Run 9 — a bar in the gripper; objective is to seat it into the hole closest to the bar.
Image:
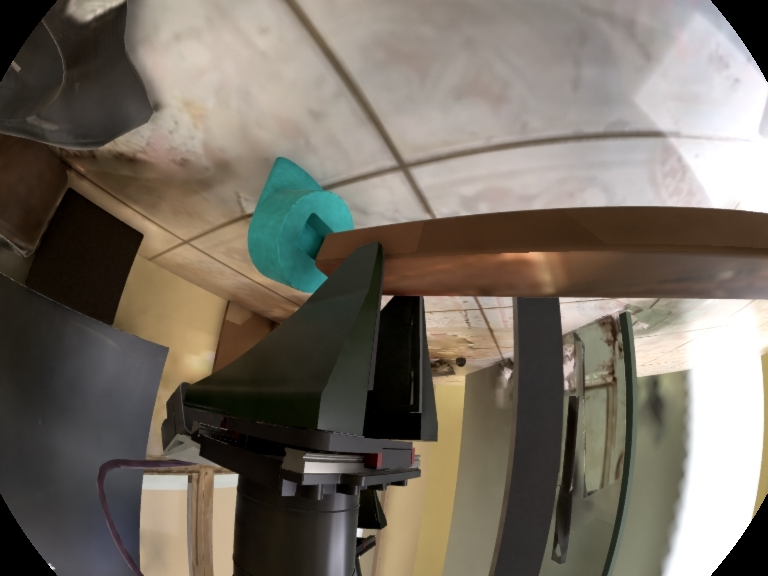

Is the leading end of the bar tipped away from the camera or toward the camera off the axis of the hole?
away
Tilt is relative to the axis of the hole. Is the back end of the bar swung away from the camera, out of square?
No
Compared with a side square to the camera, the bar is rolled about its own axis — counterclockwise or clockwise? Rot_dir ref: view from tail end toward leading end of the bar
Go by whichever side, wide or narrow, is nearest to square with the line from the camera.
clockwise
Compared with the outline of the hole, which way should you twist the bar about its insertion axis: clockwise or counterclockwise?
Twist it counterclockwise.
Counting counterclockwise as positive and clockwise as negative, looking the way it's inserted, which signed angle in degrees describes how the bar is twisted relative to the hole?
-4°
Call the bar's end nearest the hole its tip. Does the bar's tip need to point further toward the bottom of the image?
No
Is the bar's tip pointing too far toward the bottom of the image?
Yes
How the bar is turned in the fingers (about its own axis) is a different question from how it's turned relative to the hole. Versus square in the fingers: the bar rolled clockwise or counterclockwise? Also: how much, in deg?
1° clockwise
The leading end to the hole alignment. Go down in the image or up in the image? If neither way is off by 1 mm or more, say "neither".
up
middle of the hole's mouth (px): (320, 242)
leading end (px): (340, 265)
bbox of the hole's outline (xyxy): [293, 210, 344, 271]
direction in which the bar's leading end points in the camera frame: [-0.83, -0.01, 0.56]
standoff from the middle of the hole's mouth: 21.0 mm
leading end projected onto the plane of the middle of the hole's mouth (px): (315, 258)
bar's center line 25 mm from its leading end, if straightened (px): (374, 274)
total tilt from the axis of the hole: 13°
